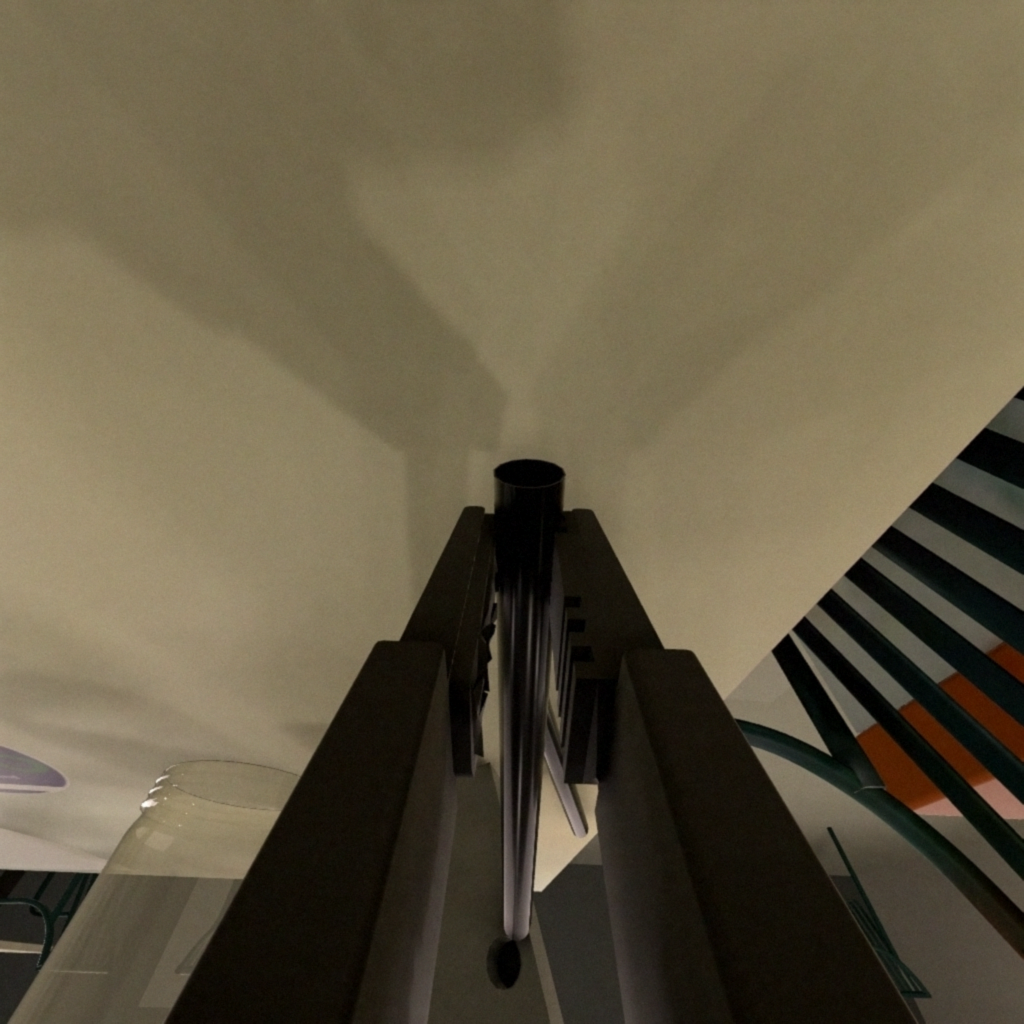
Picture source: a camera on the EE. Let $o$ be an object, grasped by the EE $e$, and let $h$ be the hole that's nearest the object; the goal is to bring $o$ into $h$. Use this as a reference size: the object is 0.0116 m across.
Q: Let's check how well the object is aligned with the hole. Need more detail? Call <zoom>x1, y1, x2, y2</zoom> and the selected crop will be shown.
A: <zoom>400, 824, 600, 1024</zoom>
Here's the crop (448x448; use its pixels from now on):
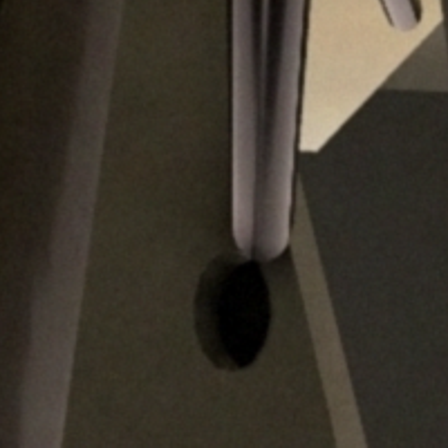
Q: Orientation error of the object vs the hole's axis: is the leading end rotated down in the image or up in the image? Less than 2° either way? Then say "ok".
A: Down
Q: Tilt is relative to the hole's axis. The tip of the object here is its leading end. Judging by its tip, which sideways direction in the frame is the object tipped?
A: Left
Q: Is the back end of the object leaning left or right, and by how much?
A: Right, 12°
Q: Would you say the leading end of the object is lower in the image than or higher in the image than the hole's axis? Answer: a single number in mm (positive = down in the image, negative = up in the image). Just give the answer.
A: -11.0
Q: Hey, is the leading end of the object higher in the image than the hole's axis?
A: Yes
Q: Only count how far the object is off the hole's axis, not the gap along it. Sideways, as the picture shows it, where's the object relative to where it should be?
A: Too far right
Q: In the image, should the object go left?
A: Yes
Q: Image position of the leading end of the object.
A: (261, 215)
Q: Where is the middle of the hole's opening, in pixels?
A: (231, 308)
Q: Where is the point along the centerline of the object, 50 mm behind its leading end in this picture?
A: (265, 99)
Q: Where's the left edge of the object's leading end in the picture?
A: (230, 214)
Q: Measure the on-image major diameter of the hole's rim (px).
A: 122 px
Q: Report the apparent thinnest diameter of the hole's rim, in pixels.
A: 76 px
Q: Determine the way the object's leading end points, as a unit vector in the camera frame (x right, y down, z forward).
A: [0.00, 0.87, 0.49]
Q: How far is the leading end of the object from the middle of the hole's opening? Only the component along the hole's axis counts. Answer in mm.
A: Unclear when looking along the axis: roughly 0 to 18 mm. A look from the side would settle it.
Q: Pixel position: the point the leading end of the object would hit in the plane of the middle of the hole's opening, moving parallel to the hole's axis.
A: (263, 216)
